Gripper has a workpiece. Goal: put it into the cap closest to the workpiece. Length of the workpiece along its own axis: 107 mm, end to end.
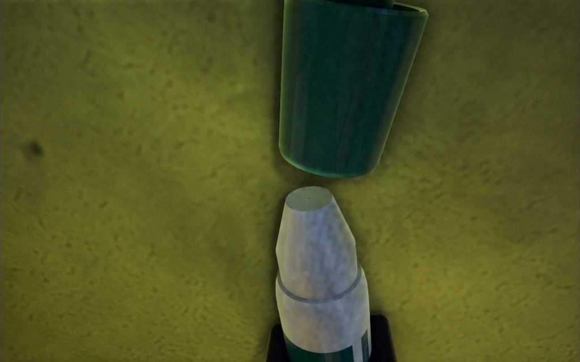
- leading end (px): (308, 198)
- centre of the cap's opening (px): (328, 154)
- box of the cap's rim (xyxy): [283, 136, 373, 176]
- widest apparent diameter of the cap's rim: 92 px
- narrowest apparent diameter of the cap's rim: 38 px
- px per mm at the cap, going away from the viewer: 2.5
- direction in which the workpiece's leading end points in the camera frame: [-0.14, -0.87, -0.48]
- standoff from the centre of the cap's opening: 8 mm
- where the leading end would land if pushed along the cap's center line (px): (316, 154)
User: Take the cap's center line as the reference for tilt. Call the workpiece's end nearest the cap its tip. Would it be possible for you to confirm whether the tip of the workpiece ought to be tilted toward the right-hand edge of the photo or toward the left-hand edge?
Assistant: It ought to be tilted toward the right-hand edge.
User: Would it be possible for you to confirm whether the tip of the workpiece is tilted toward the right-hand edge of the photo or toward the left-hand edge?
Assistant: It is tilted toward the left-hand edge.
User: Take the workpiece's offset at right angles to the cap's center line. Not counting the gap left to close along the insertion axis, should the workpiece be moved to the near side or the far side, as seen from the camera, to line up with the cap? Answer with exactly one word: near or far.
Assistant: far
